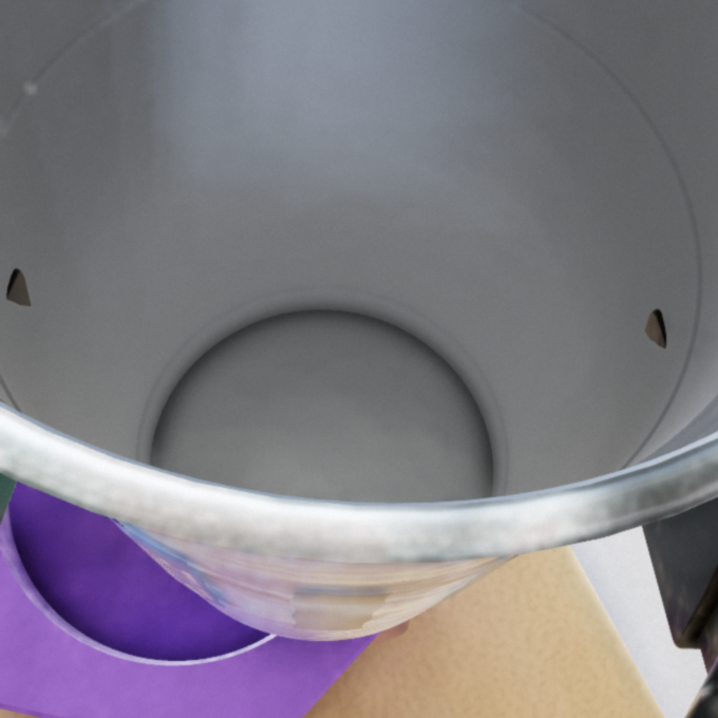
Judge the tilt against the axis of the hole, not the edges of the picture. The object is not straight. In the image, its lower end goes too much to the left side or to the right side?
right
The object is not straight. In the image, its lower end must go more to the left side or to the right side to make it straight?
left
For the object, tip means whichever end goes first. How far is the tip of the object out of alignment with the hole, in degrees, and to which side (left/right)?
5 degrees, right
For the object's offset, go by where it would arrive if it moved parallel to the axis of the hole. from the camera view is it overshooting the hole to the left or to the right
to the right
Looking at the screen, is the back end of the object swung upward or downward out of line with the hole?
upward
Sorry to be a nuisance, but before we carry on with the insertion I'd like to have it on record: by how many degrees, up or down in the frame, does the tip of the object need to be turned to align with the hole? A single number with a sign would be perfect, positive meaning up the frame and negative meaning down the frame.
+11°
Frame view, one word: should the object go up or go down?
down
